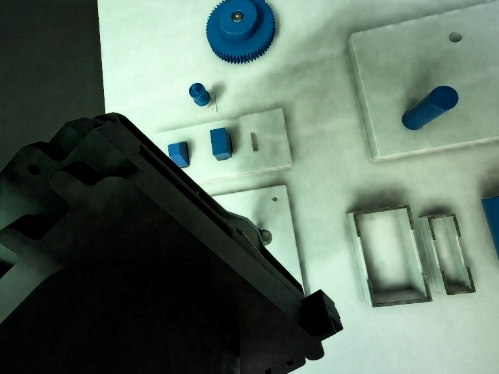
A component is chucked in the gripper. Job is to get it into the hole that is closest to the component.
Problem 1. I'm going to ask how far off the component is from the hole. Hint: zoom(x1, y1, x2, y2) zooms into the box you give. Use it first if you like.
zoom(210, 190, 310, 290)
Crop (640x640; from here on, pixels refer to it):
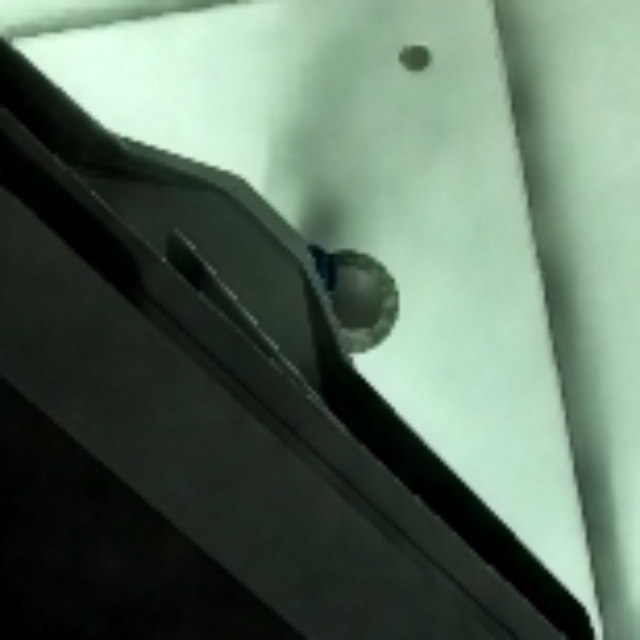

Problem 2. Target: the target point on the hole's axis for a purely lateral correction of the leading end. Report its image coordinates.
(345, 305)

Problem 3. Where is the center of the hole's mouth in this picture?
(347, 302)

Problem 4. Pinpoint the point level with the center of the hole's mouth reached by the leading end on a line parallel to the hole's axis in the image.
(310, 274)

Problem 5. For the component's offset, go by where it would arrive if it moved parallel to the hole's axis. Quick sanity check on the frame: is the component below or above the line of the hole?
Above

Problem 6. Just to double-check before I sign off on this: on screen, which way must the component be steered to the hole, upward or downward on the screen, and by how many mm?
Downward, 3 mm

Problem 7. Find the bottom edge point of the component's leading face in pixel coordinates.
(306, 311)

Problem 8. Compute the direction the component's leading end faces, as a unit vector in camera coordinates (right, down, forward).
[0.44, 0.17, 0.88]

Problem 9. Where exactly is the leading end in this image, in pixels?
(307, 277)

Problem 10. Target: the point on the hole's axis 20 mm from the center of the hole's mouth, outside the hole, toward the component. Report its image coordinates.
(334, 318)

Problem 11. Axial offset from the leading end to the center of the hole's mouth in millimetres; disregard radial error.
Unclear when looking along the axis: roughly 0 to 15 mm. A look from the side would settle it.
